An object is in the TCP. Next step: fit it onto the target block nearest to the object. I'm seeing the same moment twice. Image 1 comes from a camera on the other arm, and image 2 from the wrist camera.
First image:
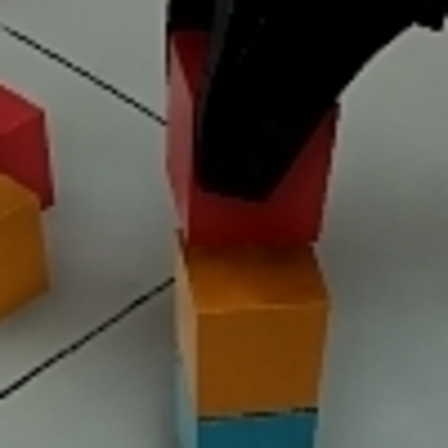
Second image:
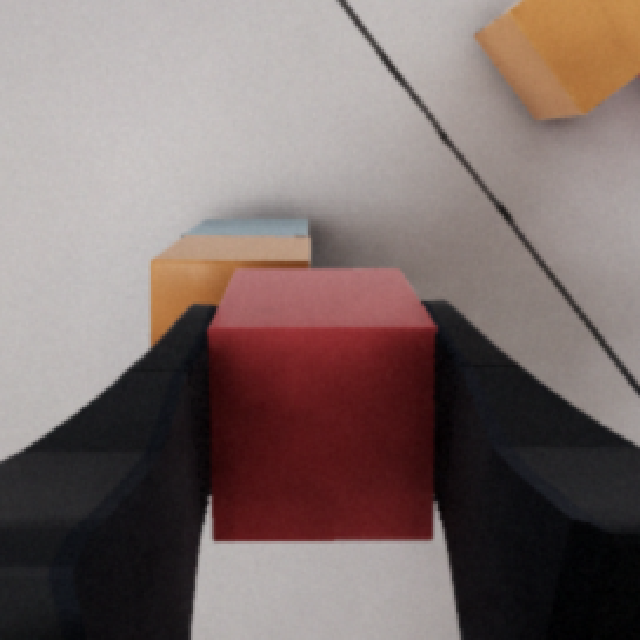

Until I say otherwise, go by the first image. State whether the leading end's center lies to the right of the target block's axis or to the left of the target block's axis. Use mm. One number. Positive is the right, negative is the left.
-4.1

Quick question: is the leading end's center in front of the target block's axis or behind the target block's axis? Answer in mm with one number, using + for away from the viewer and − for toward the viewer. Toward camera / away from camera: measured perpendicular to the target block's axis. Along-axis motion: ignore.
21.9
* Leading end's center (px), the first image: [240, 206]
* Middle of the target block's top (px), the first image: [251, 262]
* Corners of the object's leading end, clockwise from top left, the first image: [165, 170], [290, 167], [319, 243], [186, 248]
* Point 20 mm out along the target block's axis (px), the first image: [255, 198]
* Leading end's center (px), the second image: [317, 348]
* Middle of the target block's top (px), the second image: [229, 339]
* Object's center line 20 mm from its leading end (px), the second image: [320, 386]
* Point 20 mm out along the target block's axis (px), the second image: [215, 370]
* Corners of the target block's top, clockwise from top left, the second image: [148, 258], [310, 260], [308, 418], [149, 415]
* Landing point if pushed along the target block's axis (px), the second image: [317, 342]
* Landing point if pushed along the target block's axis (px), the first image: [240, 217]

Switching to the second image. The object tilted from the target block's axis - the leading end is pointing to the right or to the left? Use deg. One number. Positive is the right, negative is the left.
-1

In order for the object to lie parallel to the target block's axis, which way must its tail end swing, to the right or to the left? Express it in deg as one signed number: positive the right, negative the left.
-1

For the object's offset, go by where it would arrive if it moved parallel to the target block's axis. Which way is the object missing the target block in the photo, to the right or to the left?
It's missing it to the right.

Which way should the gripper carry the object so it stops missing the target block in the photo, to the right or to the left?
It should carry it to the left.
